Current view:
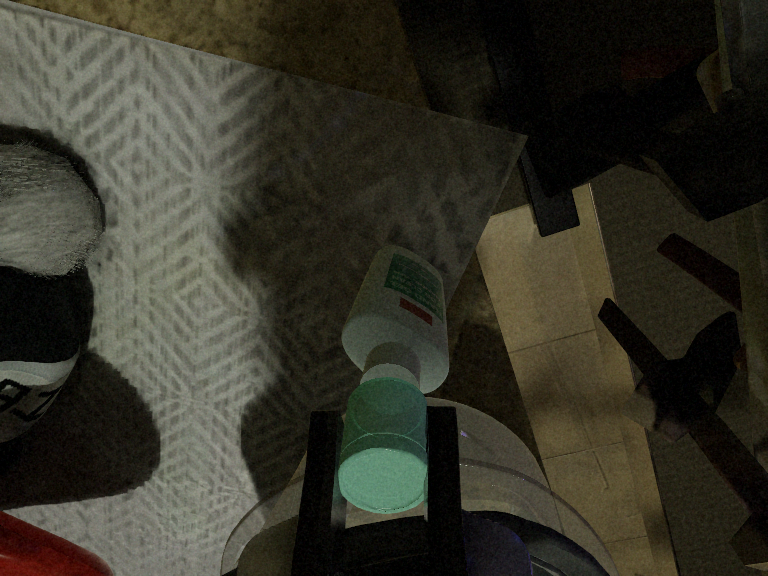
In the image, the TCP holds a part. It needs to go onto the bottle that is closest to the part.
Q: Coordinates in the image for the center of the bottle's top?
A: (389, 389)

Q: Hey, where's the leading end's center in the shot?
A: (387, 407)

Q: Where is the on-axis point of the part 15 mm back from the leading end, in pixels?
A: (385, 448)

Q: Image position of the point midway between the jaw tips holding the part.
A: (385, 424)

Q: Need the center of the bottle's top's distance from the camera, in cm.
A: 14.1 cm

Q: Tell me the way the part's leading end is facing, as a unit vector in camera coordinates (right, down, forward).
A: [0.03, -0.46, 0.89]

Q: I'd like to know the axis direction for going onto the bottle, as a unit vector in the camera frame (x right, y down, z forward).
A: [0.10, -0.36, 0.93]

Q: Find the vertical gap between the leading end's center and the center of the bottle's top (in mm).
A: 6.4

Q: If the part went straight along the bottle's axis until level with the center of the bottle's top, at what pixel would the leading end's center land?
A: (389, 394)

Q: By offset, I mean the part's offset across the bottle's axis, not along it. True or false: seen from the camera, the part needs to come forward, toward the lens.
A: True

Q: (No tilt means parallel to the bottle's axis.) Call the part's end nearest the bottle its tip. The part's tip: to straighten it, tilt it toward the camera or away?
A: Away, by 6°.

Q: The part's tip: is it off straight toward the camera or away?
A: Toward, by 6°.

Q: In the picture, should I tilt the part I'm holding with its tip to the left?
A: No
